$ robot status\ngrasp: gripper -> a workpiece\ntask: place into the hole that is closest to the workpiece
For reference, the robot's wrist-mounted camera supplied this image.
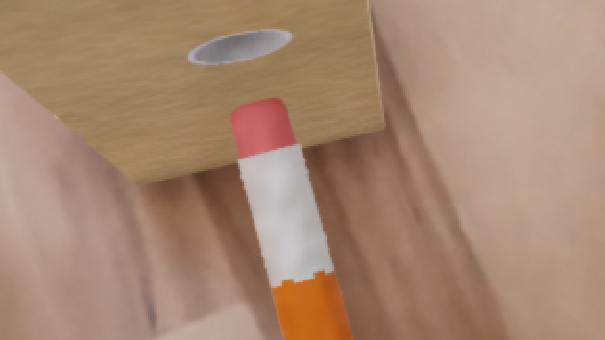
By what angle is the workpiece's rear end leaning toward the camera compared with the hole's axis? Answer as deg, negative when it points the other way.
-10
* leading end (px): [255, 102]
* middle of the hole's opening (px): [240, 47]
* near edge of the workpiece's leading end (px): [255, 101]
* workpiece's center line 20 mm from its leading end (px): [303, 282]
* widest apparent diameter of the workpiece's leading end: 57 px
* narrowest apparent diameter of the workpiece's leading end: 3 px
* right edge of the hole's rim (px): [287, 37]
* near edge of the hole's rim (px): [237, 34]
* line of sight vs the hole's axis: 75 deg
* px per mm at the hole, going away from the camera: 2.4
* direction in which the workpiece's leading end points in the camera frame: [-0.26, -0.96, 0.07]
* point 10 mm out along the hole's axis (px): [259, 135]
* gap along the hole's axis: 6.5 mm
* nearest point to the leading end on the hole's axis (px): [252, 104]
